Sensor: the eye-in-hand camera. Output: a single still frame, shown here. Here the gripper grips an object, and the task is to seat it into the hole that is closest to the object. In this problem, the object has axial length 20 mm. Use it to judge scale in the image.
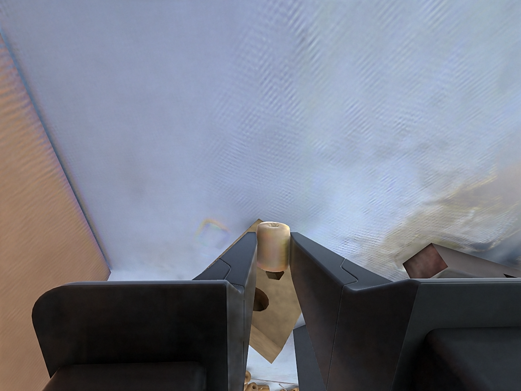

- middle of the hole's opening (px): (253, 298)
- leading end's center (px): (271, 264)
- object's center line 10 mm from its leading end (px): (272, 245)
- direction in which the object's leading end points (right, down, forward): [-0.03, 0.97, 0.26]
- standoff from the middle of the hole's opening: 33.1 mm
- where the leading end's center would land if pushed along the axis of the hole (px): (258, 298)
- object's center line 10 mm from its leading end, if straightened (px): (276, 252)
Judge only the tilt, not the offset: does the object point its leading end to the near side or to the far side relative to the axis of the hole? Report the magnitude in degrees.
22° to the near side
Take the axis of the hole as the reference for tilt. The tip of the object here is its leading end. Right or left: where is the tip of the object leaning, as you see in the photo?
right
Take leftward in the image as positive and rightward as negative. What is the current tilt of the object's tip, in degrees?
-16°
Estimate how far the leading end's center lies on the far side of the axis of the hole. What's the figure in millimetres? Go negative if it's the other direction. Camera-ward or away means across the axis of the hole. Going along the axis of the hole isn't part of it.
+1.0
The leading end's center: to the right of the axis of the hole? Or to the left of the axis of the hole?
right
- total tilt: 27°
